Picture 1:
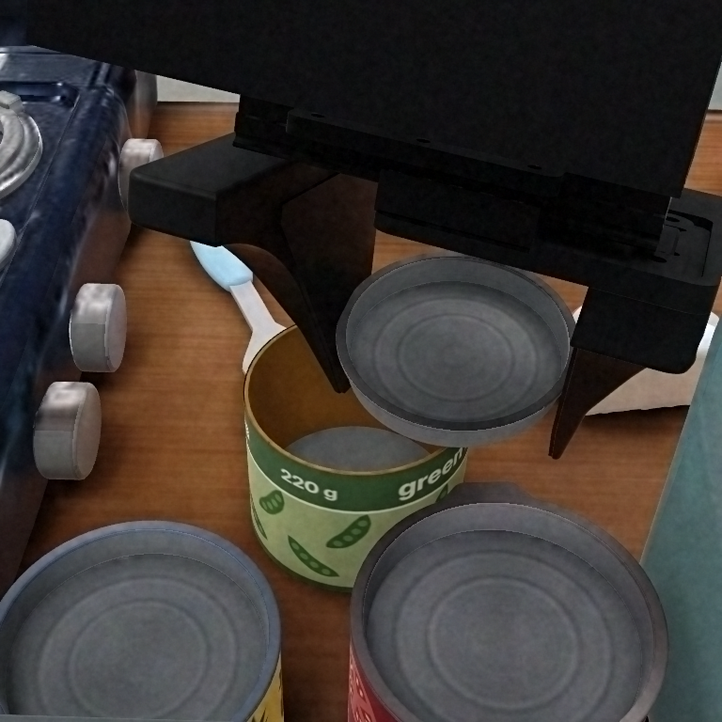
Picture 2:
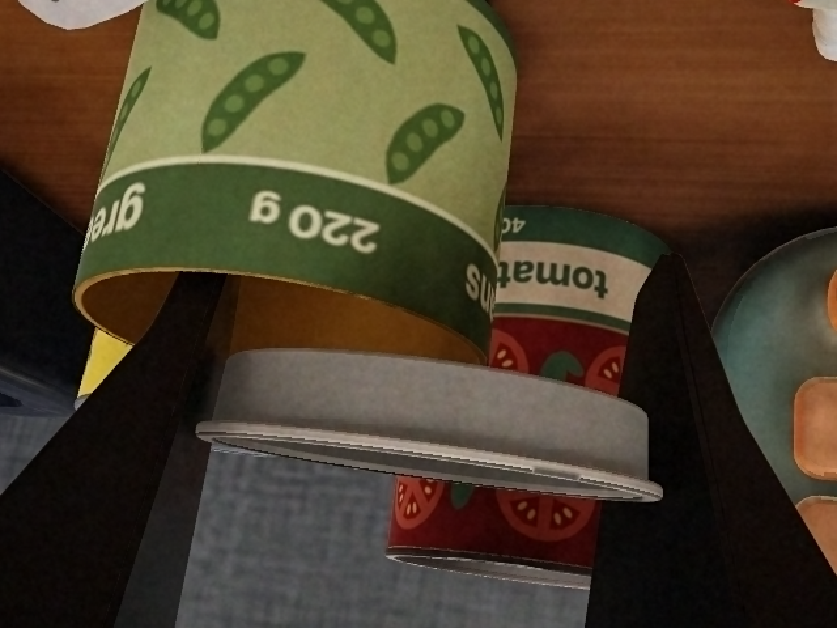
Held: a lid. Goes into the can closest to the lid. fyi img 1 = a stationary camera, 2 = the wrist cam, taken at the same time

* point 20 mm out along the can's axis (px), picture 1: (360, 331)
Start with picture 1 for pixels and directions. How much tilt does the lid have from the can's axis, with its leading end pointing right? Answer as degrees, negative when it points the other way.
1
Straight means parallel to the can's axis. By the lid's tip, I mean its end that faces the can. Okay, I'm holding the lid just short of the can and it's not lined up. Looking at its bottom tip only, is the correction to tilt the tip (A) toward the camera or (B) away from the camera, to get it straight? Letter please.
A
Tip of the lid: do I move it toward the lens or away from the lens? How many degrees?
Toward the lens, 5°
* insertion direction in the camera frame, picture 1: [-0.02, 0.73, 0.69]
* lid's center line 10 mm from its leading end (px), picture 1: (456, 335)
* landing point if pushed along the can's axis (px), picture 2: (441, 347)
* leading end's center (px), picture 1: (454, 361)
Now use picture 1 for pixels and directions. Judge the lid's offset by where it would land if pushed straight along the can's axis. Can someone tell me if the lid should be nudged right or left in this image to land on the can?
It should be nudged left.
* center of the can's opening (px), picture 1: (359, 386)
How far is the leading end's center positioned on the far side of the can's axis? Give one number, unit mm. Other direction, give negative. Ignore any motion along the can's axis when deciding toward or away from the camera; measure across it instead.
5.6
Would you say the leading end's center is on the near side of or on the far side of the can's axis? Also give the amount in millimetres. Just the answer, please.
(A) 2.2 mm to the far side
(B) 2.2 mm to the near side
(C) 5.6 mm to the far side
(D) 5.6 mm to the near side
C
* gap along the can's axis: 6.7 mm
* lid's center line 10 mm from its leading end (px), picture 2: (425, 463)
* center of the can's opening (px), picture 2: (283, 343)
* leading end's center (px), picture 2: (435, 392)
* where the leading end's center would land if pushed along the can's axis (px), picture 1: (452, 378)
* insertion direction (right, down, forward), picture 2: [0.13, -0.94, 0.30]
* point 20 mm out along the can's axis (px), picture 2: (260, 473)
